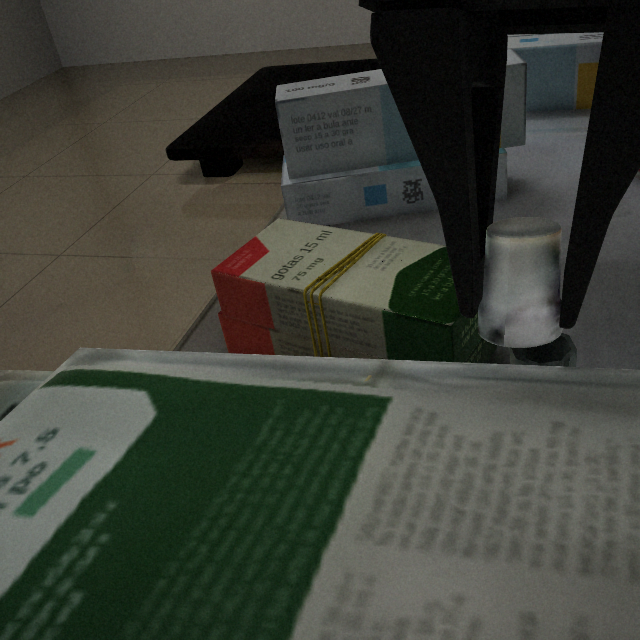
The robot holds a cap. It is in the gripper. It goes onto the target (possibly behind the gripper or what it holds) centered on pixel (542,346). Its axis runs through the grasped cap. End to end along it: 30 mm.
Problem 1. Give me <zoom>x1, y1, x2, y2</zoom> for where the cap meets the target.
<zoom>410, 160, 630, 380</zoom>
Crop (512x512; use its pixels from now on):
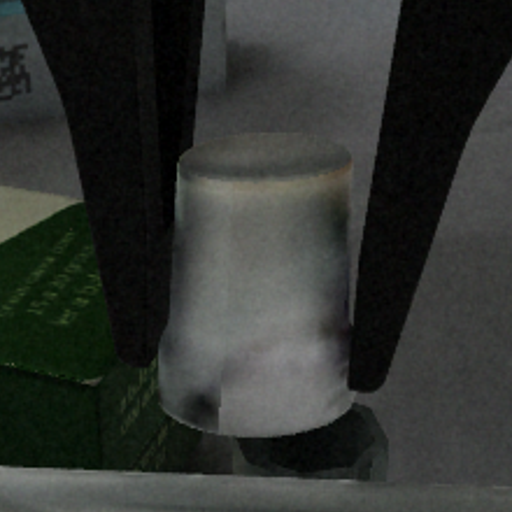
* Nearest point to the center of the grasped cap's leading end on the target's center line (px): (310, 400)
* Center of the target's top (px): (309, 433)
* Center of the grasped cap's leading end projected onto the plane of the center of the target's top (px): (254, 432)
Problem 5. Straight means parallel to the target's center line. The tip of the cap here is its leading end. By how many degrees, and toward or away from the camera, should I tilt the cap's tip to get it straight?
10 degrees, away from the camera.
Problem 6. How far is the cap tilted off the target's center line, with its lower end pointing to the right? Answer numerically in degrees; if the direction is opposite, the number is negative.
-1
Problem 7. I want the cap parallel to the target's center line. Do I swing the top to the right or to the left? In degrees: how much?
Left, 1°
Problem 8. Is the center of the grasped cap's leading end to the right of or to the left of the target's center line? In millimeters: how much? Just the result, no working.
Left, 6.1 mm
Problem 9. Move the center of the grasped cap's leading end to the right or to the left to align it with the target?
Right
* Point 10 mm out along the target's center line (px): (311, 363)
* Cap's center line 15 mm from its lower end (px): (259, 279)
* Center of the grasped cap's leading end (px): (255, 399)
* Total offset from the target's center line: 6.1 mm
